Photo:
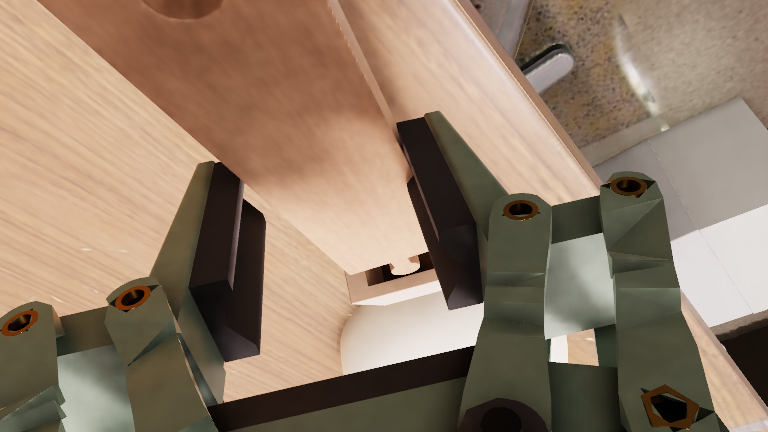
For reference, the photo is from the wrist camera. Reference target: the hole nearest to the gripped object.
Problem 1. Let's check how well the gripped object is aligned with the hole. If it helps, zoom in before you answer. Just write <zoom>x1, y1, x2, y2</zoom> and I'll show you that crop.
<zoom>160, 42, 550, 432</zoom>
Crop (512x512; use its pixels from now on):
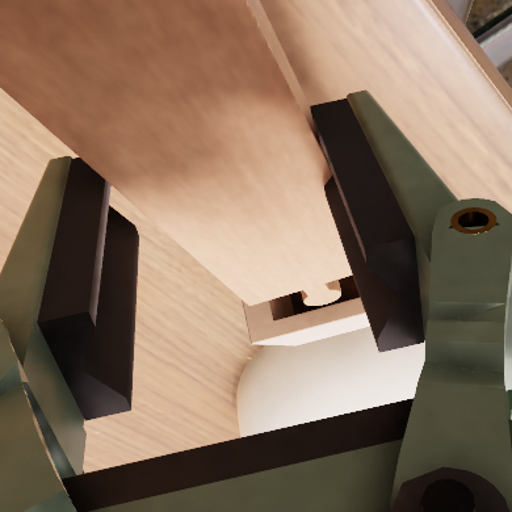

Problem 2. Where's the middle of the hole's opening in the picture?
[329, 284]

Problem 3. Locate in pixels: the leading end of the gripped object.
[323, 287]

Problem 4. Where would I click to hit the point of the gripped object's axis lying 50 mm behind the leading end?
[276, 226]

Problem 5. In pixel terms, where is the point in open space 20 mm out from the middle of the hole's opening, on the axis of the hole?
[309, 277]

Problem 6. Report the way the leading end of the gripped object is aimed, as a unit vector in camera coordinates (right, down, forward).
[0.26, 0.37, 0.89]

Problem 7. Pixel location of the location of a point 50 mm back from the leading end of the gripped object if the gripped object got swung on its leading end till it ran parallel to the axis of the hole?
[263, 270]

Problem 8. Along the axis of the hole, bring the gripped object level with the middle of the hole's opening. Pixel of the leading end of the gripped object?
[327, 288]

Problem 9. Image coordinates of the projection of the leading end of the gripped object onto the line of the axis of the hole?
[325, 282]

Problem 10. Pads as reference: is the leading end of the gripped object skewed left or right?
Right

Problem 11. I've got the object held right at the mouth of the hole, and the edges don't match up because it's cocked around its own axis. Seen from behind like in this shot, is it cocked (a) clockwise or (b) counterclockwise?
b

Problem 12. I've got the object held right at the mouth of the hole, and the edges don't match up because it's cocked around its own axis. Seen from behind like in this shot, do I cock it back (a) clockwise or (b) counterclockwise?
a

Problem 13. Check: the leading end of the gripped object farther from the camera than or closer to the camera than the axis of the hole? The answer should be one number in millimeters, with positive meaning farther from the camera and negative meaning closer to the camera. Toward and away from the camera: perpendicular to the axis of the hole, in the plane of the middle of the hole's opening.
0.2

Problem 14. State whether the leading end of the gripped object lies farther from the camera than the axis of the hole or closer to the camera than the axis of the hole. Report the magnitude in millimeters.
Farther, 0.2 mm

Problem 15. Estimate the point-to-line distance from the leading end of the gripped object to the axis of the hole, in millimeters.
1.6 mm
